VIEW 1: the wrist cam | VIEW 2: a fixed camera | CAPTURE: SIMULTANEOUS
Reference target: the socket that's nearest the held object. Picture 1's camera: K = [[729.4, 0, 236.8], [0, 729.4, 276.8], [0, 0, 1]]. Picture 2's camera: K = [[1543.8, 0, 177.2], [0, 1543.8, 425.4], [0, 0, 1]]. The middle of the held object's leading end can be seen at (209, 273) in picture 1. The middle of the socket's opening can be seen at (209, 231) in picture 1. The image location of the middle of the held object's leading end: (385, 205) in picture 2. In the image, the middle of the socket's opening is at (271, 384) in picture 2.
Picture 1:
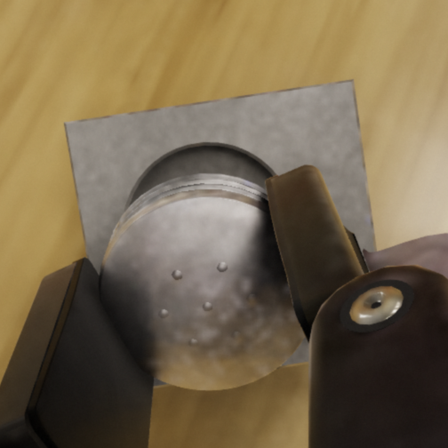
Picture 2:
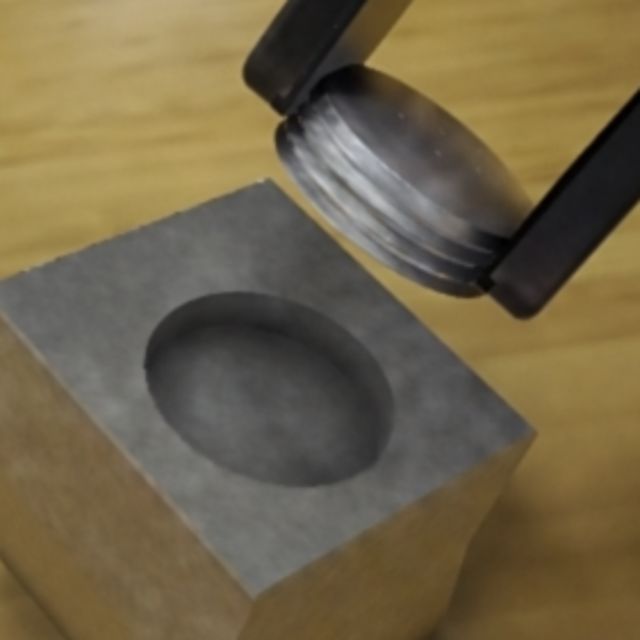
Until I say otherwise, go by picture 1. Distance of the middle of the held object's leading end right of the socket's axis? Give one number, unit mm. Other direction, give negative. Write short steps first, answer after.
Leading end at (209, 273), socket at (209, 231)
Gap along the axis ≈ 29.0 mm
Pushed straight in, it lands at (208, 261)
Its miss has a component of 1.2 px left
Scale that way ≈ 5.35 px/mm
Offset = 1.2 / 5.35 = 0.2 mm
Final answer: -0.2
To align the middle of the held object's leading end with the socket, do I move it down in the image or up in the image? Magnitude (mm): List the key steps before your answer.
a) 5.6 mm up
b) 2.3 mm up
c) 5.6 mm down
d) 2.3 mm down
Leading end at (209, 273), socket at (209, 231)
Gap along the axis ≈ 29.0 mm
Pushed straight in, it lands at (208, 261)
Its miss has a component of 30.1 px down in the image
Scale that way ≈ 5.35 px/mm
Offset = 30.1 / 5.35 = 5.6 mm
Final answer: a
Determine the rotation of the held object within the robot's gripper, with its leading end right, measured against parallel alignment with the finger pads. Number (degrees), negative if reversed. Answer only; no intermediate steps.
0
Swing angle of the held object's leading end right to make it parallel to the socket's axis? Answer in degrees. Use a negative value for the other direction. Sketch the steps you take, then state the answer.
Leading end at (209, 273)
10 mm back along its center line: (208, 304)
If it were straight, that would be at (209, 278)
The difference has a component of 1.3 px left
At about 7.43 px/mm, that's 1.3 / 7.43 = 0.2 mm
Its tail end leans asin(0.2 / 10) = 1° that way, so its leading end points right
Final answer: -1
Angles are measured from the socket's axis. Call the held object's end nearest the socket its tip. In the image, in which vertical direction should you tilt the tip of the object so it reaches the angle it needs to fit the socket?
Down
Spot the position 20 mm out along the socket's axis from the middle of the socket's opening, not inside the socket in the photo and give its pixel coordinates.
(210, 233)
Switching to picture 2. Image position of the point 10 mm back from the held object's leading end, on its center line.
(439, 137)
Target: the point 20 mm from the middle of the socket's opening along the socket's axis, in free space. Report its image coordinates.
(321, 270)
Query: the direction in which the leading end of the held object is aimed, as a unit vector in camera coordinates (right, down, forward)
[-0.52, 0.68, 0.52]
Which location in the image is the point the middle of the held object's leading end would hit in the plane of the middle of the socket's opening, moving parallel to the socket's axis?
(307, 375)
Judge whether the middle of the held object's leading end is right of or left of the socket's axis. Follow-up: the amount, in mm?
3.7 mm right
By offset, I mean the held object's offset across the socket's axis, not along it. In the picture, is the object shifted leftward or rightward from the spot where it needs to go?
It's shifted rightward.
